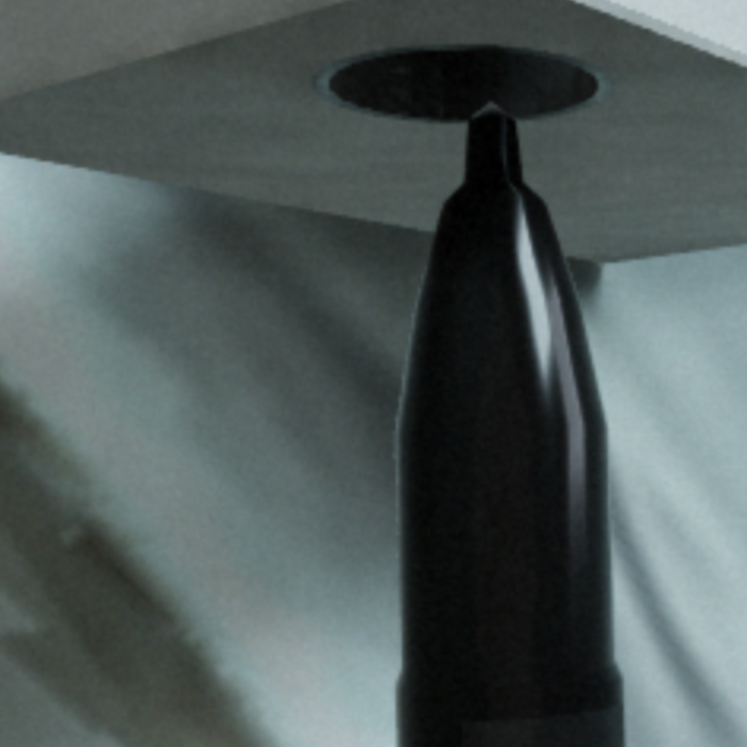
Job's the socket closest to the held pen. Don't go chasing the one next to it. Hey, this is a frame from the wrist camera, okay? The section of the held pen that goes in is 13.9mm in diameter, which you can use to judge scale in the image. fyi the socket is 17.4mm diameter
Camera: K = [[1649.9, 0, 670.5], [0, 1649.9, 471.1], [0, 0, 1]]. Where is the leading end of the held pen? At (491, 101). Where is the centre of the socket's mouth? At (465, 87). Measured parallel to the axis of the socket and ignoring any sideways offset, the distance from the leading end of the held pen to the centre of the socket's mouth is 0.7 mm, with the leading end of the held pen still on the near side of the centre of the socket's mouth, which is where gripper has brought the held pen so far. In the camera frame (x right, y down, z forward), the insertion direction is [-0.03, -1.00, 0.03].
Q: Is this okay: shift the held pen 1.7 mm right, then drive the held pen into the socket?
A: No. That move goes the wrong way. Shift the held pen 1.7 mm left. Then push it straight in.
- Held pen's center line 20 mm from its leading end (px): (500, 404)
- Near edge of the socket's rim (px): (463, 49)
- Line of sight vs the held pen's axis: 76 deg
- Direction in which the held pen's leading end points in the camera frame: [-0.03, -1.00, 0.02]
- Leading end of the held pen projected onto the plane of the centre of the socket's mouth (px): (490, 89)
